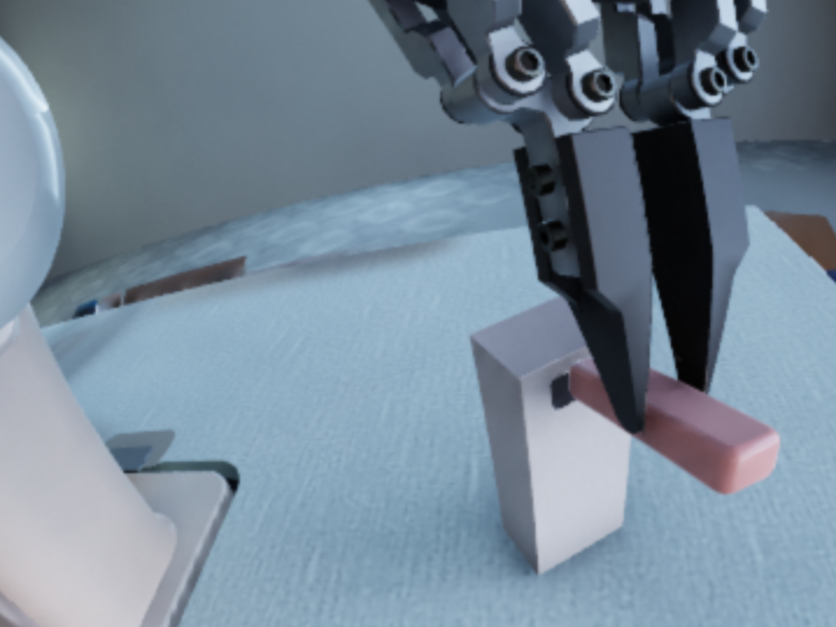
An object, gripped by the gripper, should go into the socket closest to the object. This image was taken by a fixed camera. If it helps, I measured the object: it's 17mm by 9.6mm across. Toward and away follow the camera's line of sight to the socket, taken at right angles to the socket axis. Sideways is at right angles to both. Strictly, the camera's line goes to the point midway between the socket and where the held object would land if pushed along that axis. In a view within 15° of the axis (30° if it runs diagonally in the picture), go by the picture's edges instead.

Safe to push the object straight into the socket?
No. Swing the object's tail end 6° down in the image and 12° farther from the camera, pivoting on its leading end. Roll it 11° counterclockwise, as seen from its tail end. Shift the object 0.0039 m down in the image. Then slide it straight in.
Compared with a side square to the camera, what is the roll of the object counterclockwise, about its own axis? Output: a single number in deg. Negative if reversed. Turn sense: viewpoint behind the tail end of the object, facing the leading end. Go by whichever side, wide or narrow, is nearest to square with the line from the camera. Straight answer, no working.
+34
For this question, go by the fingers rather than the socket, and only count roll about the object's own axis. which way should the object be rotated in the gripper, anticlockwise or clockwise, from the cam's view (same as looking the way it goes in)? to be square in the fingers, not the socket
anticlockwise
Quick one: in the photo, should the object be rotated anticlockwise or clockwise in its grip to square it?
It should be rotated anticlockwise in its grip.
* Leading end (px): [591, 371]
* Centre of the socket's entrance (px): [579, 381]
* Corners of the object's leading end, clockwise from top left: [566, 360], [614, 349], [614, 382], [566, 394]
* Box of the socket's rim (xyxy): [549, 350, 606, 412]
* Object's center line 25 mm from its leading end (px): [651, 405]
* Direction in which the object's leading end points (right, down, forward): [-0.23, -0.32, 0.92]
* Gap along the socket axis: 0.0014 m
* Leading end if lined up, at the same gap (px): [583, 384]
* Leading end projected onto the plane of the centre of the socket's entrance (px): [587, 369]
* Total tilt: 13°
